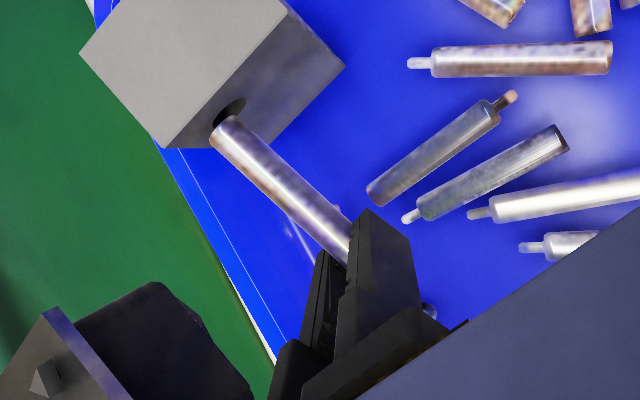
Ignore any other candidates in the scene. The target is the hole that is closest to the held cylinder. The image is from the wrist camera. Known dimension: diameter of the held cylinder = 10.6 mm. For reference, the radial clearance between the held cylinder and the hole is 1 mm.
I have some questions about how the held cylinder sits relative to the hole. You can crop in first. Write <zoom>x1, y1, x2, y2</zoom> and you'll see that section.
<zoom>130, 50, 320, 240</zoom>
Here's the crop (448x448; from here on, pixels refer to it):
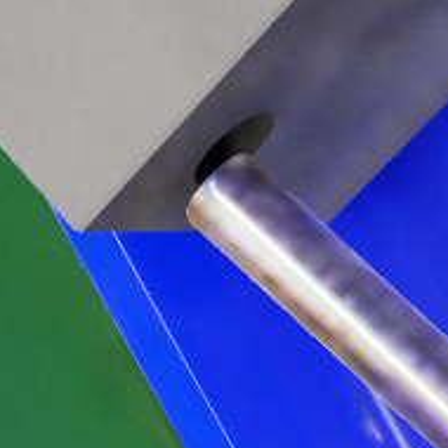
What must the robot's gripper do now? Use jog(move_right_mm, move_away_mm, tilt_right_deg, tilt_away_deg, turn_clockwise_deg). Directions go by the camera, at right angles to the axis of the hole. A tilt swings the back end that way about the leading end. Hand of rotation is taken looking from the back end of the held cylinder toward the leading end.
jog(4.6, 3.1, -5, -5, 0)
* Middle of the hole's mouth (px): (234, 149)
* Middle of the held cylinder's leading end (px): (215, 184)
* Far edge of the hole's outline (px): (245, 162)
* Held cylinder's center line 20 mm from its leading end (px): (338, 298)
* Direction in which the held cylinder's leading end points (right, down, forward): [-0.74, -0.68, -0.02]
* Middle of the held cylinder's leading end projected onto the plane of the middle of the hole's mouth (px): (200, 168)
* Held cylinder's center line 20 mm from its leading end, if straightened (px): (326, 307)
